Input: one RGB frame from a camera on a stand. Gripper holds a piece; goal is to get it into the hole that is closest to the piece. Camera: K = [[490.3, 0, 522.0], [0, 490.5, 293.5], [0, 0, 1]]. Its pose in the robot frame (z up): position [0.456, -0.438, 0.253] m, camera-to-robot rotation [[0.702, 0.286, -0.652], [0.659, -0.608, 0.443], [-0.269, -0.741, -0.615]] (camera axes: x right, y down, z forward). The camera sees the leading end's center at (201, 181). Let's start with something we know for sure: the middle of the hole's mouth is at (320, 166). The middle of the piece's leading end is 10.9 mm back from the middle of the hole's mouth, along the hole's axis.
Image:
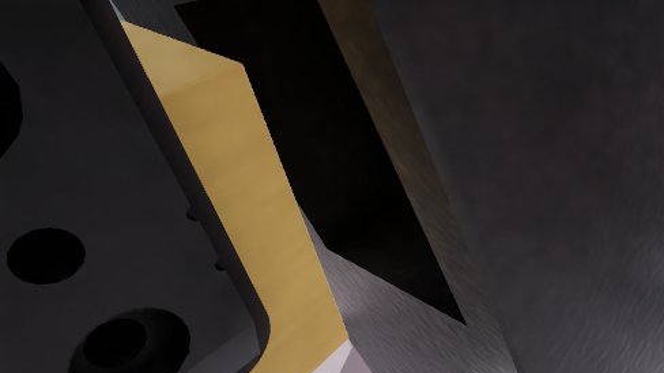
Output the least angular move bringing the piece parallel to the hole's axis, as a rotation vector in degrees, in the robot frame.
[2, 0, -12]
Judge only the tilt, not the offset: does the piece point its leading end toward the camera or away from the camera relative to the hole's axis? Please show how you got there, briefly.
If it were straight, the piece would be seen about 83° from end-on
It's seen about 71° from end-on
Its rear end leans 83 - 71 = 12° toward the camera, so its leading end points away from the camera
Answer: away
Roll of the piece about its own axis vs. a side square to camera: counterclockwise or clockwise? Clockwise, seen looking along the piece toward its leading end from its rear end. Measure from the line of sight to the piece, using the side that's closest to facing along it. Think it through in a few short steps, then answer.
Across its leading end, its midline runs from (110, 14) to (258, 285)
Square to the camera, that would run from (72, 24) to (298, 299)
So it's rolled about 32° clockwise
Answer: clockwise
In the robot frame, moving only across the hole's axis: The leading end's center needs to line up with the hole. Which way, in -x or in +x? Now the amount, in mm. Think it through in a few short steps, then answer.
Move down in the image ≈ 4.8 mm, along [0.26, 0.00, -0.97]
Move away from the camera ≈ -5.7 mm, along [-0.97, 0.00, -0.26]
x: 4.8 × 0.26 + -5.7 × -0.97 = 6.8 mm
Answer: 6.8 mm +x
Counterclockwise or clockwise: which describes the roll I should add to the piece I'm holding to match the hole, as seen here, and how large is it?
Counterclockwise, 17°.
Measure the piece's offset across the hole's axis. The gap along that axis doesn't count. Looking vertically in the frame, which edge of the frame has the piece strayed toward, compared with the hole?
The top edge
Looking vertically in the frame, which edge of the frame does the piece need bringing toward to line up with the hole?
The bottom edge
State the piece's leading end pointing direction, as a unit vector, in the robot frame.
[-0.20, 0.98, -0.03]
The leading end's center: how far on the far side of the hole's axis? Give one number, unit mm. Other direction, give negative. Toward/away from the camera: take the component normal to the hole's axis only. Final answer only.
+5.7
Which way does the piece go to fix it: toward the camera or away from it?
Toward the camera, 5.7 mm.
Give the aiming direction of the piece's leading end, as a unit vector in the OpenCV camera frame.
[0.51, -0.63, 0.59]
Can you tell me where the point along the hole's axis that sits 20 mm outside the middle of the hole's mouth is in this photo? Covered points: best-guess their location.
(155, 262)
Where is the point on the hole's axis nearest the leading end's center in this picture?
(237, 214)
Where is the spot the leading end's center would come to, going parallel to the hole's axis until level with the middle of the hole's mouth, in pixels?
(284, 137)
